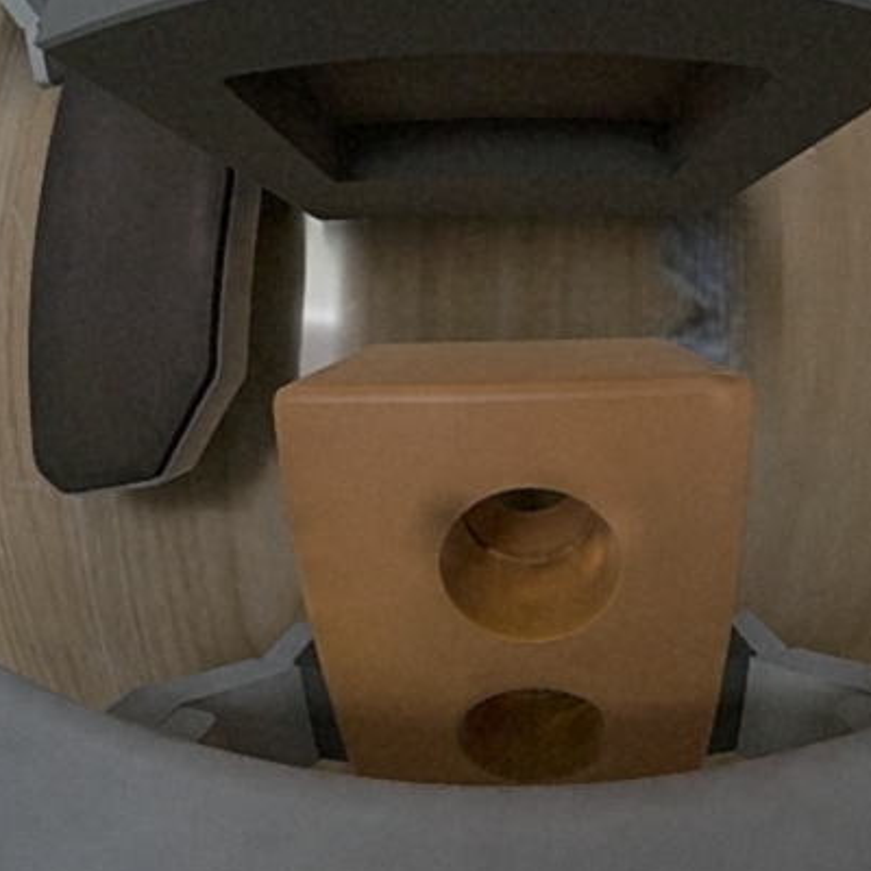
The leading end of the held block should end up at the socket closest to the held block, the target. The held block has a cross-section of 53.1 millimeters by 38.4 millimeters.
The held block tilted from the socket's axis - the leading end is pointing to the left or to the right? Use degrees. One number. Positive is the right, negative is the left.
-0.9

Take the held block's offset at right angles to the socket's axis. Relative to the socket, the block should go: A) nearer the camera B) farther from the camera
A

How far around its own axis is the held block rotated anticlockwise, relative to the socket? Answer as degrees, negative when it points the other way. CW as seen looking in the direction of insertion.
1.2

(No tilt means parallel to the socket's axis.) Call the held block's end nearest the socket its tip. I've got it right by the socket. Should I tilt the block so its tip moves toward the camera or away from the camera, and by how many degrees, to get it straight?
Tip away from the camera, 6.4°

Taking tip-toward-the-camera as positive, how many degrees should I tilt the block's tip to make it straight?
-6.4 degrees

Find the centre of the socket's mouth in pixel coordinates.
[498, 130]

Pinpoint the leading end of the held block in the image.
[514, 357]

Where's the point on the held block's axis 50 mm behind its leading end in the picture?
[525, 658]

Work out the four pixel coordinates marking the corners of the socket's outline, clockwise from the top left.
[216, 78], [777, 70], [670, 179], [335, 182]

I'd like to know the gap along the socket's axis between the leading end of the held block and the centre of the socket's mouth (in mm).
28.4 mm

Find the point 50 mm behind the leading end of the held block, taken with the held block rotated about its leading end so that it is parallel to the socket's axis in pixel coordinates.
[521, 678]

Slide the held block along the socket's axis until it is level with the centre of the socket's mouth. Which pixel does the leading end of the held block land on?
[512, 152]
